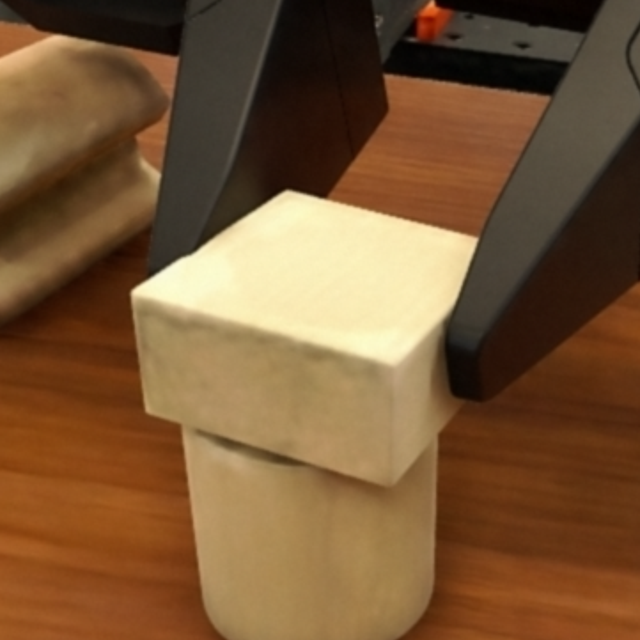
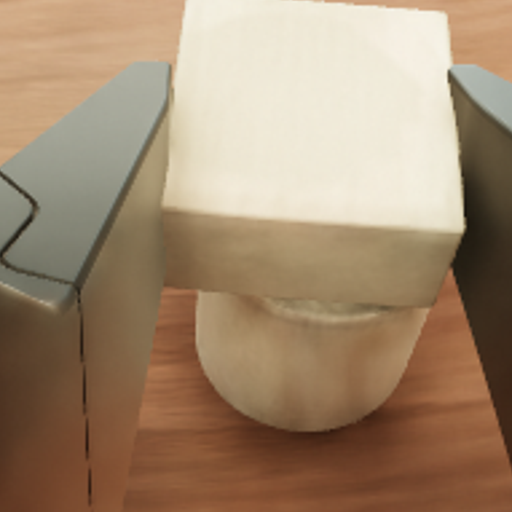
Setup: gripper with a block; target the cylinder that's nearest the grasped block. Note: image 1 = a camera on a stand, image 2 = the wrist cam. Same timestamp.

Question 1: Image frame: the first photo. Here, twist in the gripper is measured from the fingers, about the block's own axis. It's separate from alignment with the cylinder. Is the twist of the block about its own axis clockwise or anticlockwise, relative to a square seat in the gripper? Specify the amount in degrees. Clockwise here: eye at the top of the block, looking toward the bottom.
clockwise, 6 degrees

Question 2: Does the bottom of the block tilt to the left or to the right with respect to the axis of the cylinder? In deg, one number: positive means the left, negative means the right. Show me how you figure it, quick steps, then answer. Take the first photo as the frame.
Bottom at (335, 385)
10 mm back along its center line: (333, 306)
If it were straight, that would be at (332, 307)
The difference has a component of 1.6 px to the right
At about 9.49 px/mm, that's 1.6 / 9.49 = 0.2 mm
Its top leans asin(0.2 / 10) = 1° that way, so its bottom points to the left
=> 1

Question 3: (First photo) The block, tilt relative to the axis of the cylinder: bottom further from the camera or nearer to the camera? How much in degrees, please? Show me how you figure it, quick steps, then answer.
If it were straight, the block would be seen about 56° from end-on
It's seen about 57° from end-on
Its top leans 57 - 56 = 1° further from the camera, so its bottom points nearer to the camera
=> nearer, 1 degree

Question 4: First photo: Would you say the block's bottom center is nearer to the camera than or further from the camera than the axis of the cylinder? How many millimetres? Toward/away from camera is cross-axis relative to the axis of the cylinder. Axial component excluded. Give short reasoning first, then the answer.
The first photo: bottom at (335, 385), cylinder at (311, 388)
The second photo: bottom at (302, 187), cylinder at (331, 206)
Let g be the gap along the axis, d the offset away from the first photo's camera, and s the offset to the right in the first photo
s ≈ 2.7 mm
In the first photo it looks 0.3 mm out along the axis: 0.83 g + 0.55 d - 0.01 s = 0.3
In the second photo it looks 1.4 mm out along the axis: 0.6 g - 0.61 d - 0.51 s = 1.4
Solving: g = 2.1 mm, d = -2.5 mm
=> nearer, 2.5 mm

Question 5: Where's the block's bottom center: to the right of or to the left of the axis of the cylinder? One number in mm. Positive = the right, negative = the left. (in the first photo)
2.7
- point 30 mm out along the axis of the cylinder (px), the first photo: (296, 139)
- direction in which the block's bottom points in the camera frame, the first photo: [-0.10, 0.81, 0.57]
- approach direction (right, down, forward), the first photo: [-0.09, 0.80, 0.59]
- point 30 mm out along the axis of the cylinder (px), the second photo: (372, 10)
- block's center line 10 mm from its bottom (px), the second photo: (311, 130)
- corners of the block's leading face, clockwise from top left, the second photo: (185, 78), (424, 98), (434, 311), (155, 288)
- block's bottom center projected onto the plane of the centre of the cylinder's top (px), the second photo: (300, 198)
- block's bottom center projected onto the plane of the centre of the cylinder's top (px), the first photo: (336, 400)

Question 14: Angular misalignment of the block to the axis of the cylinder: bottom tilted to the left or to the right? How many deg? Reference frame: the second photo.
0 degrees
